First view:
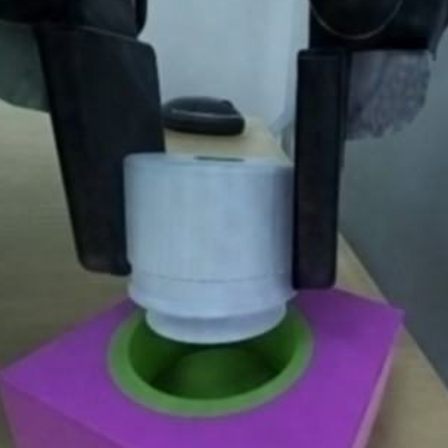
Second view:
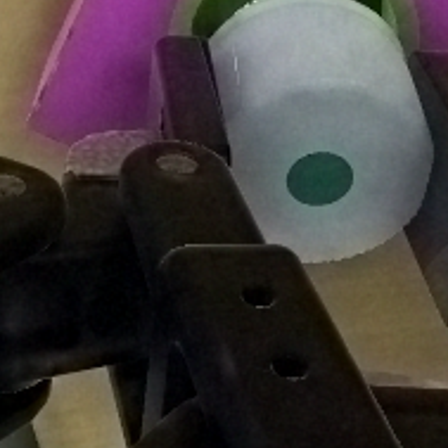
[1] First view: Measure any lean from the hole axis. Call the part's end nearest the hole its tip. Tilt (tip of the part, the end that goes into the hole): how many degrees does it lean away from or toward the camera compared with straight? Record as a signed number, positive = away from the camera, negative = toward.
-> -11°
